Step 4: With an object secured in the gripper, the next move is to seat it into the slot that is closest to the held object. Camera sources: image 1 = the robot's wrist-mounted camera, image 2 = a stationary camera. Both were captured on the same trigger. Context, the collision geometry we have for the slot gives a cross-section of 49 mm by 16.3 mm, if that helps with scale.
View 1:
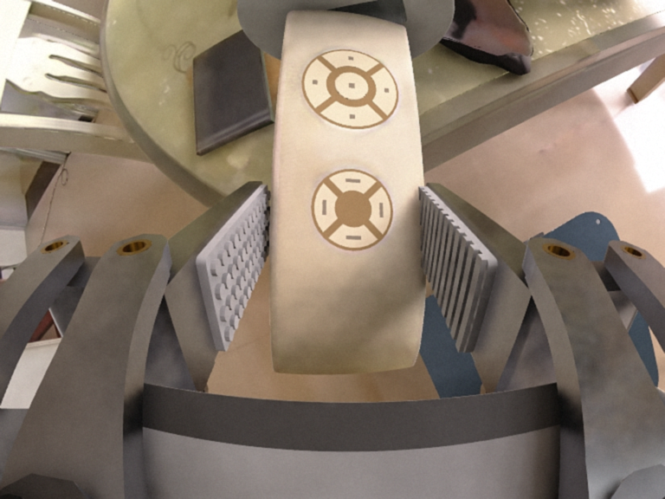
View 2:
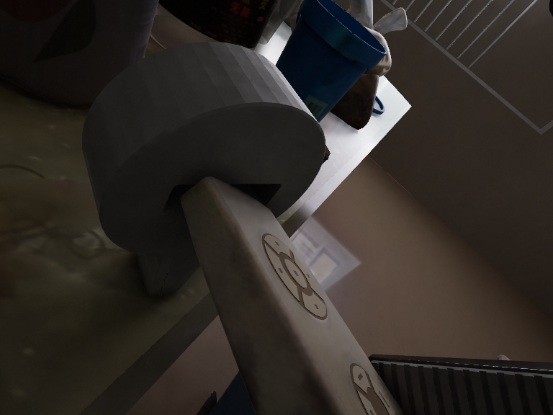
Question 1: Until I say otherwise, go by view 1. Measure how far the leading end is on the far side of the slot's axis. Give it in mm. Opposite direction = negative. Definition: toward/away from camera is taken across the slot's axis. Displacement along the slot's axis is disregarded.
0
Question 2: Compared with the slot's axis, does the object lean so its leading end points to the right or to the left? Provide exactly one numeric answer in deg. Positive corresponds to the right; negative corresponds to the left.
1
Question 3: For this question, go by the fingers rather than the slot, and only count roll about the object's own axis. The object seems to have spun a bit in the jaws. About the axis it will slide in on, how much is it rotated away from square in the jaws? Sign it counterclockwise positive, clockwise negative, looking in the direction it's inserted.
-10°
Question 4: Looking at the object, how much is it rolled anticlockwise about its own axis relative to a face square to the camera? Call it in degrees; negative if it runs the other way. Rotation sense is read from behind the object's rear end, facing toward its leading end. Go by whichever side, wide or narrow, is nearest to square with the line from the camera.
-12
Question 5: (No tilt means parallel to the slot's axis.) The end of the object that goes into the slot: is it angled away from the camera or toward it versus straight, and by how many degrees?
Away from the camera, 2°
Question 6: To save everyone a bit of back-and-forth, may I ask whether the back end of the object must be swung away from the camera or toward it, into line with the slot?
Away
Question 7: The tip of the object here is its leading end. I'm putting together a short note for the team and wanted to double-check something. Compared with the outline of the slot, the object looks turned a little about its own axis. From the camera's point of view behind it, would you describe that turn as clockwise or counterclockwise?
Clockwise
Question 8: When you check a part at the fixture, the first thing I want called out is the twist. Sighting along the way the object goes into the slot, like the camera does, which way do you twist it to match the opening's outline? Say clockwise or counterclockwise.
counterclockwise
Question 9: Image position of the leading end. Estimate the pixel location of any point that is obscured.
(346, 22)
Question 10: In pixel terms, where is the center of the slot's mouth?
(346, 19)
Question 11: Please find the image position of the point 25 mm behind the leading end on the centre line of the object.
(346, 68)
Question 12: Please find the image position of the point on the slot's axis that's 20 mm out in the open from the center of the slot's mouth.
(347, 55)
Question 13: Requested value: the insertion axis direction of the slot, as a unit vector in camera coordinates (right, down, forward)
[0.00, -1.00, 0.03]
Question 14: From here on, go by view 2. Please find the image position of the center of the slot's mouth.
(227, 197)
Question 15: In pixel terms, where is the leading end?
(230, 201)
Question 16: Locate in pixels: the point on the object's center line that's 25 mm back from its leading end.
(257, 254)
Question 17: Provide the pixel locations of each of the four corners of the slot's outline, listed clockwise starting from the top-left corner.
(174, 184), (283, 183), (265, 206), (160, 214)
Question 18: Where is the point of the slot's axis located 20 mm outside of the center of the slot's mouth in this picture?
(248, 239)
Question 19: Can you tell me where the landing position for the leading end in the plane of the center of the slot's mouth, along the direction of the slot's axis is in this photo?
(228, 197)
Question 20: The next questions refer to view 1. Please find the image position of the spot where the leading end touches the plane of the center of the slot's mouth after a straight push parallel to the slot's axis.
(345, 18)
